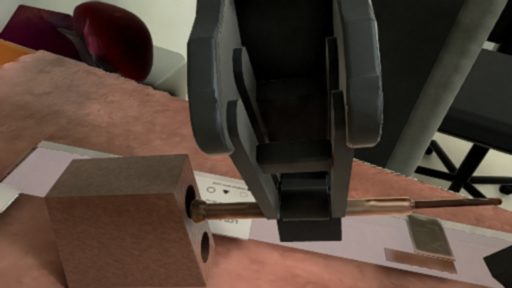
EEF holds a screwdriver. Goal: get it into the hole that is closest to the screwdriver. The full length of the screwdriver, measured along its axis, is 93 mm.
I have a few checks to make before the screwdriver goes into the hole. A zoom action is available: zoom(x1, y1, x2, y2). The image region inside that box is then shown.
zoom(180, 170, 280, 270)
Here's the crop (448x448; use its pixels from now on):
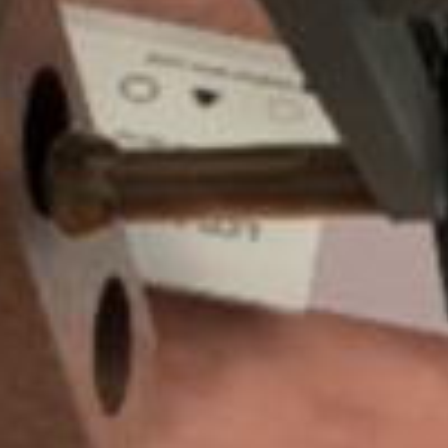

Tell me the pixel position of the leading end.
[60, 184]

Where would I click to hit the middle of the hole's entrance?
[48, 141]

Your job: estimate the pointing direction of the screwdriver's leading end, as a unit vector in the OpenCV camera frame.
[-0.99, 0.06, 0.16]

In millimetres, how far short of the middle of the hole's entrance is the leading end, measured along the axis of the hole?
1 mm

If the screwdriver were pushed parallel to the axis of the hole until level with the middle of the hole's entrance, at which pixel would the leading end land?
[47, 184]
